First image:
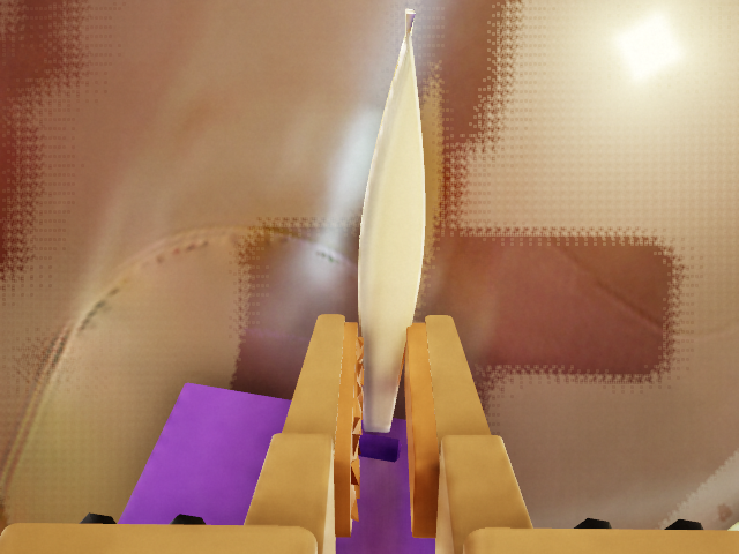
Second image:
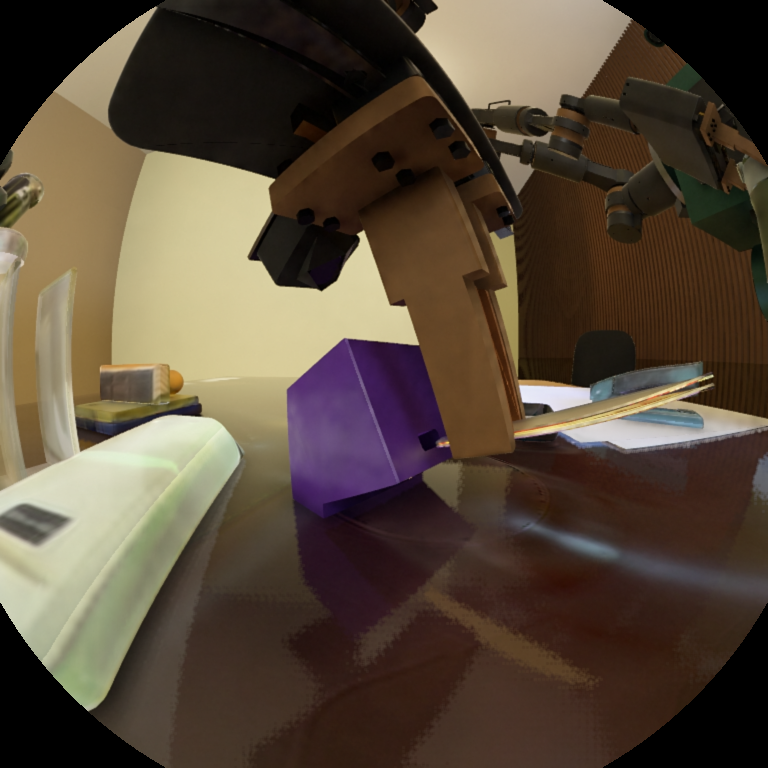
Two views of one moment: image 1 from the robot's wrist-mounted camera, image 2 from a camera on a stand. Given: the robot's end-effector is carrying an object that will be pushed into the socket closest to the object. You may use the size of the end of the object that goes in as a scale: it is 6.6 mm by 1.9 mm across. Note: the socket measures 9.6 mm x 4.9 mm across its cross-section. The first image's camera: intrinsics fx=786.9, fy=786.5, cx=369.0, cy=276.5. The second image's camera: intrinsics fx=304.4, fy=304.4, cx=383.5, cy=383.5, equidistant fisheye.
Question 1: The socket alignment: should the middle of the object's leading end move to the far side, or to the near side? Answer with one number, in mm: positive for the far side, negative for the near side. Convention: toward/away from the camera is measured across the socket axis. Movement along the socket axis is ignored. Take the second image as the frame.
0
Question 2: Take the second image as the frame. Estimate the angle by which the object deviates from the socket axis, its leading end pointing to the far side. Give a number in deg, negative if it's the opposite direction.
-1
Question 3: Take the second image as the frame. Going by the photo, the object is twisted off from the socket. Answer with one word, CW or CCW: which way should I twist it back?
CW
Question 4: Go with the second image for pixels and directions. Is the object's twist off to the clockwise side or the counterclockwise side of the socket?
counterclockwise
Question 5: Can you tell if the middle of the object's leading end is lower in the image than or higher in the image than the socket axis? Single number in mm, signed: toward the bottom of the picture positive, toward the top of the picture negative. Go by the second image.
2
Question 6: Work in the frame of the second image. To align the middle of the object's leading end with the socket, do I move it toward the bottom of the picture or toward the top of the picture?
up
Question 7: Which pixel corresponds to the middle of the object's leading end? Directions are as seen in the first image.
(376, 428)
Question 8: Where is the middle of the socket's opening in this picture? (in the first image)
(372, 446)
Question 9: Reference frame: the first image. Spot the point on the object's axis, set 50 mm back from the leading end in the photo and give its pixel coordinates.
(399, 149)
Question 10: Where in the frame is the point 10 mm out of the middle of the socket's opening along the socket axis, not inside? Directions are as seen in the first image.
(375, 408)
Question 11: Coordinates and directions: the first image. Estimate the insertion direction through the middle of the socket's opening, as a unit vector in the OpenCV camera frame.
[-0.05, 0.76, 0.65]
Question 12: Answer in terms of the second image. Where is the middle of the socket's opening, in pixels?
(430, 439)
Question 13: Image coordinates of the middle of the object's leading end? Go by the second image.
(439, 442)
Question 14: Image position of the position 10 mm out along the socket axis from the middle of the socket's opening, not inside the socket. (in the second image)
(460, 426)
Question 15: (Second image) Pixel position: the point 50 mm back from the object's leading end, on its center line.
(638, 401)
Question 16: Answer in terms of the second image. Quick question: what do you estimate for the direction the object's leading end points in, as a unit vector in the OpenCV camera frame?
[-0.74, 0.23, 0.63]
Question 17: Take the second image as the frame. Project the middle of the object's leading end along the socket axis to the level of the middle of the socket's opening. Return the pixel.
(431, 445)
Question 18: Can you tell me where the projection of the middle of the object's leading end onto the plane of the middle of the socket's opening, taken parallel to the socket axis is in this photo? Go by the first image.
(375, 439)
